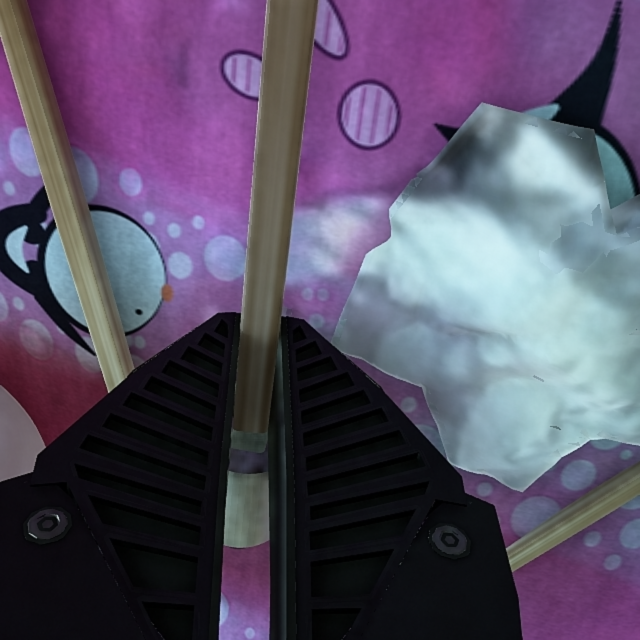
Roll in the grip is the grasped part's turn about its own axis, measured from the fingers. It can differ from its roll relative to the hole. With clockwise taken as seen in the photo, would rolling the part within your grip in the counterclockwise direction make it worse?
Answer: No

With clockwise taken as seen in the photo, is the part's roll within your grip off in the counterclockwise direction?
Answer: No

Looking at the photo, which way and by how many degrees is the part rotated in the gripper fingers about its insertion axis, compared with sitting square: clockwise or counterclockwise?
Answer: clockwise, 4.0°

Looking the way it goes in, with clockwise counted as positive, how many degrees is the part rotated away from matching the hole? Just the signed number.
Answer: -5.6

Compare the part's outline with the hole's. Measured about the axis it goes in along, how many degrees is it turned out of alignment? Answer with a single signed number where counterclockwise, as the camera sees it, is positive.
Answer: +5.6 degrees

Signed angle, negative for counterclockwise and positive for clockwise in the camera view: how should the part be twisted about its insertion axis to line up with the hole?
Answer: 5.6°
